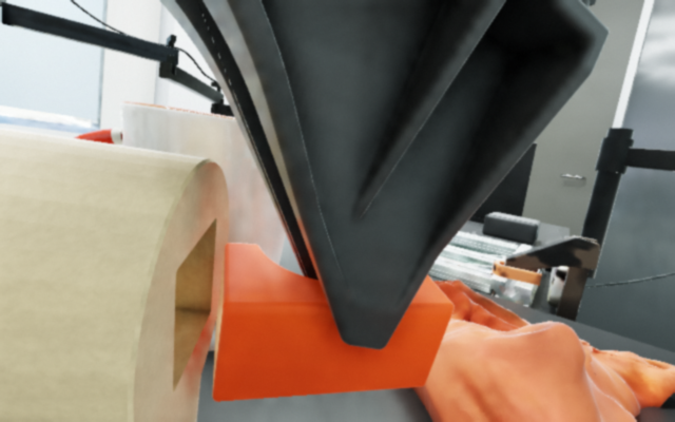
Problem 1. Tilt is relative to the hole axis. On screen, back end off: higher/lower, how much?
Higher, 5.8°
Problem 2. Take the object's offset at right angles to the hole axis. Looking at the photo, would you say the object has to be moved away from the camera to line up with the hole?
No
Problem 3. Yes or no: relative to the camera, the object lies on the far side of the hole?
Yes
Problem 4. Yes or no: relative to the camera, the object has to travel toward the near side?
Yes
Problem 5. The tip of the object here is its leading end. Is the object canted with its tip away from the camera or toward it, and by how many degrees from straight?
Tip toward the camera, 11.3°
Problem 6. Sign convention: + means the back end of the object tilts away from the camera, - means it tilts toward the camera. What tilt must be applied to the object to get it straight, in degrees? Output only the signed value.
-11.3
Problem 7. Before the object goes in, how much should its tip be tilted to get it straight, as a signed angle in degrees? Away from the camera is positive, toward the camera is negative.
+11.3°
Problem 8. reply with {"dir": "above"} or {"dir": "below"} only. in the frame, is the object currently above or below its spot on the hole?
{"dir": "below"}
